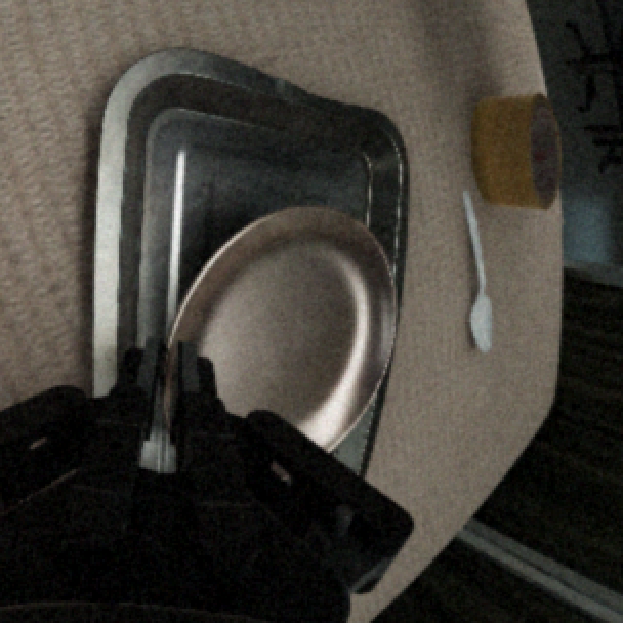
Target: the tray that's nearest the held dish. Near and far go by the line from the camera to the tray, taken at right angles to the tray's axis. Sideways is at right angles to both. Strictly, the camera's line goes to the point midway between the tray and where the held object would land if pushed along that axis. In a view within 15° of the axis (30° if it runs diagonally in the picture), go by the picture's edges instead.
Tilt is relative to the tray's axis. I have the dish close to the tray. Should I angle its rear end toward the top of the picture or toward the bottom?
Top

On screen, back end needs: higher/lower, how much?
Higher, 4°

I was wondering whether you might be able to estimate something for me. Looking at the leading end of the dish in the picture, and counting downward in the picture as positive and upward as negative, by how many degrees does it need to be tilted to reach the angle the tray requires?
+4°
